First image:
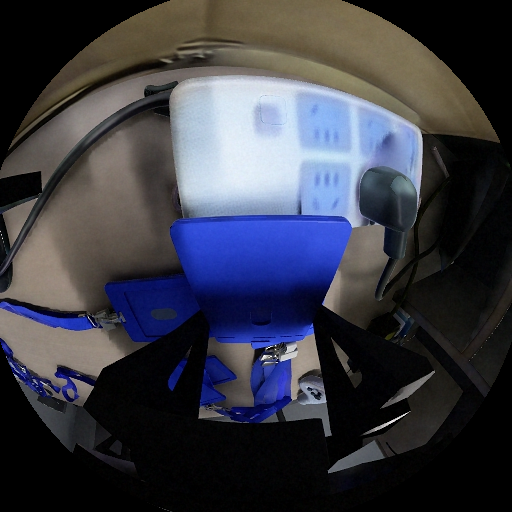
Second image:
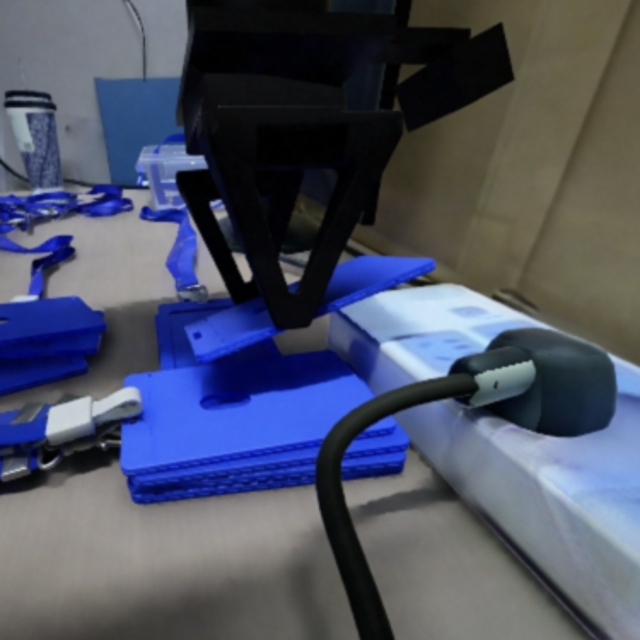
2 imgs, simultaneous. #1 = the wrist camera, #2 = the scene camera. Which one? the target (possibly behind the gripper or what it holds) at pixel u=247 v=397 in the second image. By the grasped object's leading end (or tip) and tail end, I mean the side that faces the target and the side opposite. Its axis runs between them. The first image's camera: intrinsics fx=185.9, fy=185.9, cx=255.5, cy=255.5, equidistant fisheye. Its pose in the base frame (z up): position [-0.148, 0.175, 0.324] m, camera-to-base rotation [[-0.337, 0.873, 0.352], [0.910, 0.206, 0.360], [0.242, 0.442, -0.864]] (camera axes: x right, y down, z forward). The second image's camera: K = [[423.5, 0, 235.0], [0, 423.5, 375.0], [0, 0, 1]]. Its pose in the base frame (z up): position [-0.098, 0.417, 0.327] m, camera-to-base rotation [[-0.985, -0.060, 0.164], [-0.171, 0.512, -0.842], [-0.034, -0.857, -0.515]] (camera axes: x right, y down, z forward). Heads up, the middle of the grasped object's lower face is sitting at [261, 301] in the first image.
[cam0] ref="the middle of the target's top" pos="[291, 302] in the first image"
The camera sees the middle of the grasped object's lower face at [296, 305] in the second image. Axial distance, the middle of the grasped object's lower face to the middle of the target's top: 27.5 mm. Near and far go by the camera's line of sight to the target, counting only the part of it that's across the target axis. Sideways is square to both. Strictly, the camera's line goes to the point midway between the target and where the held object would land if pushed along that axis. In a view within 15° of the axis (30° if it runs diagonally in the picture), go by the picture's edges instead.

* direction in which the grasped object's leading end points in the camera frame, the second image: [0.34, 0.88, 0.34]

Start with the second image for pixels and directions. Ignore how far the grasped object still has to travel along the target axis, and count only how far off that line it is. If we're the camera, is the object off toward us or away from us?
away from us

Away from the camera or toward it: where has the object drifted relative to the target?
Away from it
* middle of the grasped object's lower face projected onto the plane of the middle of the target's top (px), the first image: [250, 275]
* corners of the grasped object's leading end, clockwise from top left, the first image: [170, 218], [350, 215], [302, 335], [217, 338]

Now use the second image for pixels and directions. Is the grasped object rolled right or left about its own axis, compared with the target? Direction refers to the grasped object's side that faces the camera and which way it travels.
right
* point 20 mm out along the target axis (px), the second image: [246, 358]

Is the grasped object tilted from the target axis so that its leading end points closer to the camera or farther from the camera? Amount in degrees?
closer, 8°

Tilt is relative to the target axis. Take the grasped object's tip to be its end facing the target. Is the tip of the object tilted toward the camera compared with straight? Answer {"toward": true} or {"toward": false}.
{"toward": true}
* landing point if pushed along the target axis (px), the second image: [294, 354]
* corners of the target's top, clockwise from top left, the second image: [123, 374], [333, 348], [402, 425], [118, 471]

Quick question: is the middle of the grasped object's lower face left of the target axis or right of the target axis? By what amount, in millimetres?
right, 22.2 mm

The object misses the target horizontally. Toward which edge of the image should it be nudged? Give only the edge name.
left

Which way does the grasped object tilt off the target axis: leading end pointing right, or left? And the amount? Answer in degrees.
right, 19°
